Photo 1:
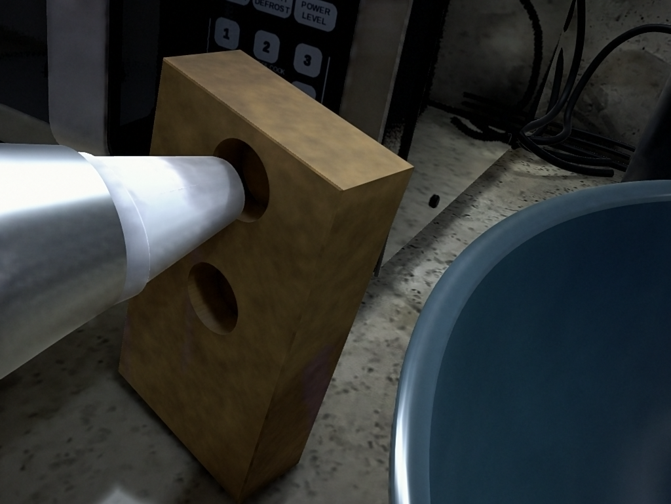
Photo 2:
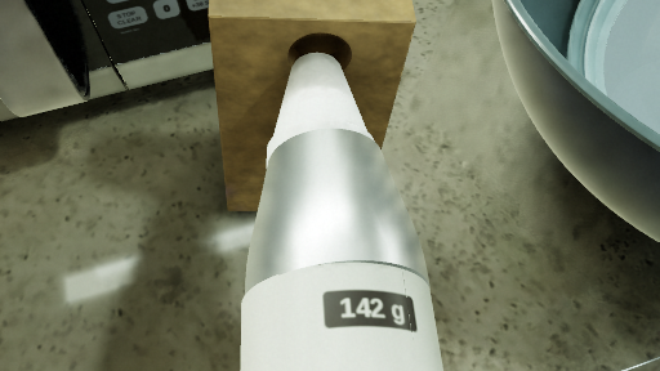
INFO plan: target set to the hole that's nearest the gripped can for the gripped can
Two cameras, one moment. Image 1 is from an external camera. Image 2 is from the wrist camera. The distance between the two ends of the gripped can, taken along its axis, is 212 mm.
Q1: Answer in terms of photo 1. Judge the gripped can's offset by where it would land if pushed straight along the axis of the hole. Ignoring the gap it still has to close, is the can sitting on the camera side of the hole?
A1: No
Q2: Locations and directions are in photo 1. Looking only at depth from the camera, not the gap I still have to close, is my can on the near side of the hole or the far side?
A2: It's on the far side.
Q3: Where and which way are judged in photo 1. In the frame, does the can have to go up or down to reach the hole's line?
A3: It has to go up in the frame.
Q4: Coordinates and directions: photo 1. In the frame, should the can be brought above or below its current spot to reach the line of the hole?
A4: Above
